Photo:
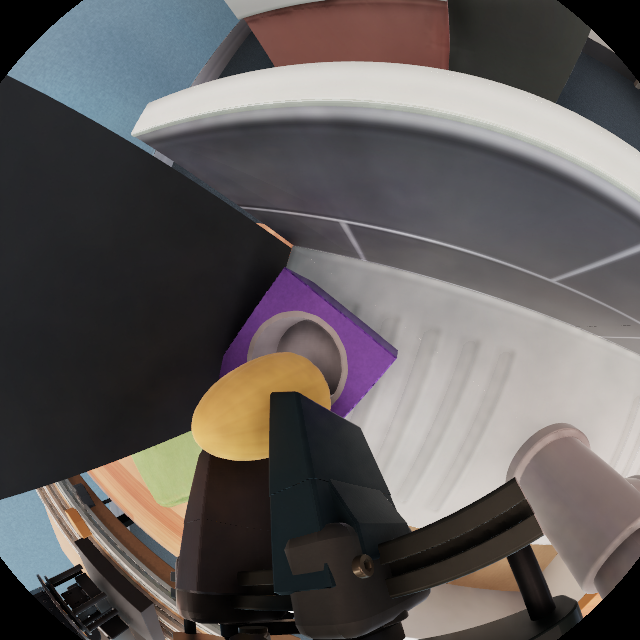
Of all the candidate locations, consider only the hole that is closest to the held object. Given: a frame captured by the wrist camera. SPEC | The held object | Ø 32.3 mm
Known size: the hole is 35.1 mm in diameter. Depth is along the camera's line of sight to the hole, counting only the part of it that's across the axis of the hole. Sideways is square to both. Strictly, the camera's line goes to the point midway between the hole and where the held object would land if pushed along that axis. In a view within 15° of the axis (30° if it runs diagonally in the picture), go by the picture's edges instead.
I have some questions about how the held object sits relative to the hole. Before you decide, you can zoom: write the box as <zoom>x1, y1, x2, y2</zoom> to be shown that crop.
<zoom>130, 260, 410, 540</zoom>
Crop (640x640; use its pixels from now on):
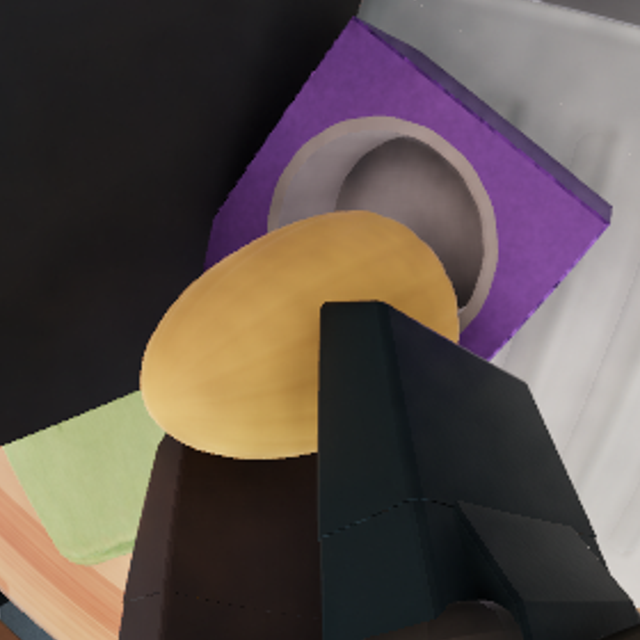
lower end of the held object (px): (359, 315)
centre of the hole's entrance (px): (374, 241)
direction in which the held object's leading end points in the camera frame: [0.36, 0.05, 0.93]
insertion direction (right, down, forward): [0.29, 0.03, 0.96]
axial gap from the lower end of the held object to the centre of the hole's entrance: 4.8 mm
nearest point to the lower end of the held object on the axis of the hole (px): (362, 245)
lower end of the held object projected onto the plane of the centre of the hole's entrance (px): (371, 308)

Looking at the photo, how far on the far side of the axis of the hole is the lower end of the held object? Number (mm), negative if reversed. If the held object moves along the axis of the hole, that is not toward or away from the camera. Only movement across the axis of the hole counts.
+5.3

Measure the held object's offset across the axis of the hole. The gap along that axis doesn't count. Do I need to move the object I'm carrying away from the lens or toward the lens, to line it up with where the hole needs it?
I need to move it toward the lens.

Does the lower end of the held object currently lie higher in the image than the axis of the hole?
no

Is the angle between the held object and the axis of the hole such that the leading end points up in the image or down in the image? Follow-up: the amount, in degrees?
3° down

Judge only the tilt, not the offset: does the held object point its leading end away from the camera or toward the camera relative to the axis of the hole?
toward

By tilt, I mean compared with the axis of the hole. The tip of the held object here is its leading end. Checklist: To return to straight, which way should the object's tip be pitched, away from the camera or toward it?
The tip should be pitched 4° away from the camera.
